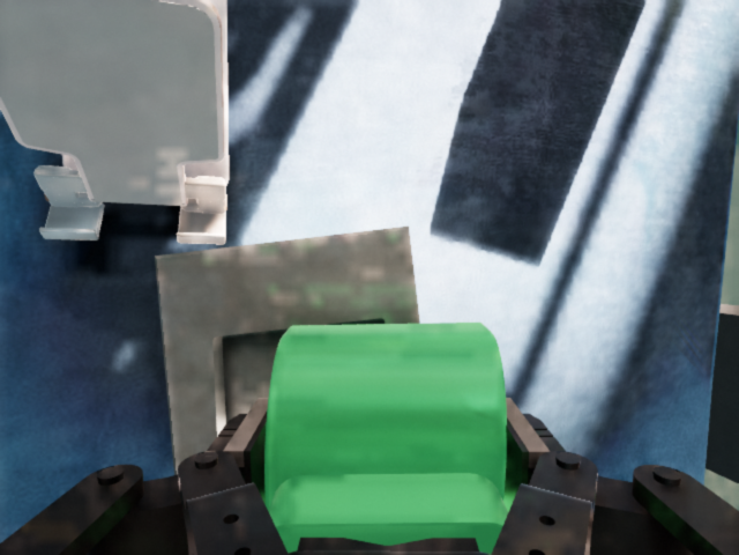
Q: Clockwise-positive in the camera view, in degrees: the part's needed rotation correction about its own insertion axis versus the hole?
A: -5°
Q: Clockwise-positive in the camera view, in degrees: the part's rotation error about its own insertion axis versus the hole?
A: 5°
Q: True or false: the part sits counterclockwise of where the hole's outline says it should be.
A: False.
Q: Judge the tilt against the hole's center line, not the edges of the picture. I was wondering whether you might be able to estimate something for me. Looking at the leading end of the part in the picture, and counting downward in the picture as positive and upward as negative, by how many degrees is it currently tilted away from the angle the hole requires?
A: -9°
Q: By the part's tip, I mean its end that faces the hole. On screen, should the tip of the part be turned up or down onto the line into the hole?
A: down
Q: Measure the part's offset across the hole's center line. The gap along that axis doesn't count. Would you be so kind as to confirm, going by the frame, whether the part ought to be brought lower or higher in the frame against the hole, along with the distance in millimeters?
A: Lower, 3.7 mm
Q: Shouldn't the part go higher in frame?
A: No
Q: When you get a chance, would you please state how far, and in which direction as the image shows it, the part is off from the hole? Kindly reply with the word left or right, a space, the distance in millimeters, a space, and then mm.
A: right 30.2 mm
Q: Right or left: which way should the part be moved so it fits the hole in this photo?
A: left
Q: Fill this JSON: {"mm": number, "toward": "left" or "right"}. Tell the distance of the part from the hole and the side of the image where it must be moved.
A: {"mm": 30.2, "toward": "left"}
